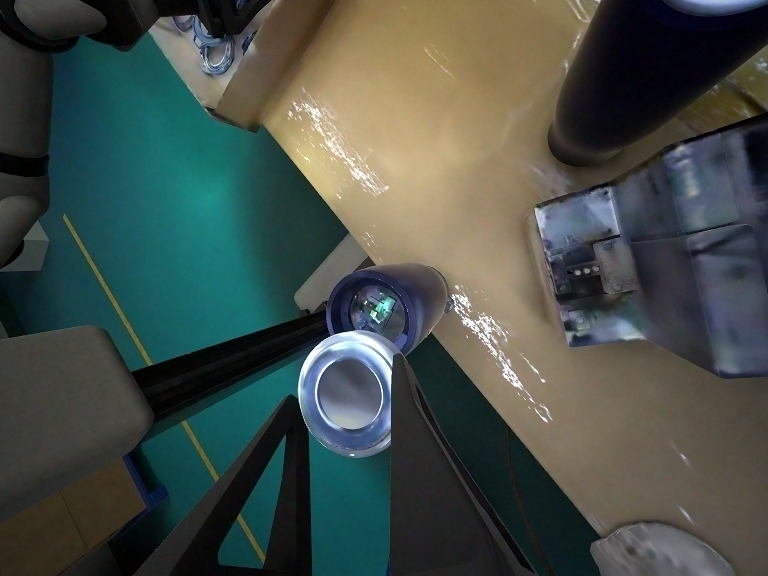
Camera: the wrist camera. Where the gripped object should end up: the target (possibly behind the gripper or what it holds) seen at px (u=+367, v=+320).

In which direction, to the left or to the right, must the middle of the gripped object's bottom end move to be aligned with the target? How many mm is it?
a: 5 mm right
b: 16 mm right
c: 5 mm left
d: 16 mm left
d
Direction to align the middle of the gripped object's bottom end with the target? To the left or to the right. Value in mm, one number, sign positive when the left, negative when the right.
16
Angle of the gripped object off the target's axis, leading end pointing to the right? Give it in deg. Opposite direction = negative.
-6
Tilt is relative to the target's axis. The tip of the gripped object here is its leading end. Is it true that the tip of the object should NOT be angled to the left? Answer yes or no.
yes
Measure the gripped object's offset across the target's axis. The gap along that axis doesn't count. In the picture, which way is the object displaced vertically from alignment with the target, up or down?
Down
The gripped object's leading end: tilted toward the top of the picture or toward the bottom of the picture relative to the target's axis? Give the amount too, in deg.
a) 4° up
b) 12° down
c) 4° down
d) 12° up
b
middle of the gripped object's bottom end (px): (359, 385)
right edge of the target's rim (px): (409, 324)
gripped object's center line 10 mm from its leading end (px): (352, 391)
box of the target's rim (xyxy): [331, 277, 409, 361]
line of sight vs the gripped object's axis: 26°
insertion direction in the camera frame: [0.38, -0.11, 0.92]
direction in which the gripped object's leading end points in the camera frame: [0.26, 0.10, 0.96]
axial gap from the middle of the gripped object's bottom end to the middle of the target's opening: 43 mm
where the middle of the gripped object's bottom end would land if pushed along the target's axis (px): (388, 356)
